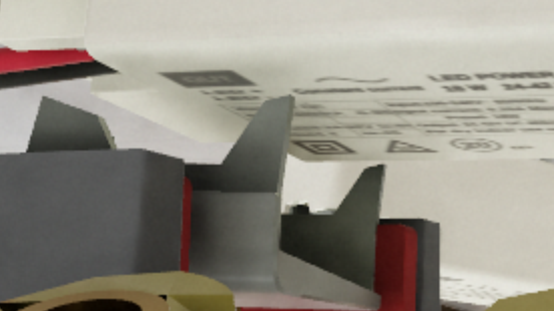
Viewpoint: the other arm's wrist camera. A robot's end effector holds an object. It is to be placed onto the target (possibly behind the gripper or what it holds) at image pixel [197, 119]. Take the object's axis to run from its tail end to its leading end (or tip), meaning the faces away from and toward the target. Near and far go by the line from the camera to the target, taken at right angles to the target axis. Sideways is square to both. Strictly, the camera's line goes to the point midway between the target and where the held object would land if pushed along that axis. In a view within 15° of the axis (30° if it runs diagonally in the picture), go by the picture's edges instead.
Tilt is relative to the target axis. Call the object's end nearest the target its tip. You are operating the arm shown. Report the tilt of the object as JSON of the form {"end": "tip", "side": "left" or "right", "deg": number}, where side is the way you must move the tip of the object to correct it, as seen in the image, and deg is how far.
{"end": "tip", "side": "right", "deg": 2}

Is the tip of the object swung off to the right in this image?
No.

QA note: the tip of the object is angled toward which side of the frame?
Left

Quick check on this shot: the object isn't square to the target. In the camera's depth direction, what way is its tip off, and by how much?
Toward the camera, 3°

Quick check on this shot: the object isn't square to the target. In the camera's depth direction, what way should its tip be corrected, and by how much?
Away from the camera, 3°

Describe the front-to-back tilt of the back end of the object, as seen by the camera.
Leaning away from the camera

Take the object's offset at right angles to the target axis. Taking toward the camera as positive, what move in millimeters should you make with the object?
-11.4 mm

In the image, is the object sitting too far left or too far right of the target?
Right

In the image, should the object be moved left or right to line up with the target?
Left
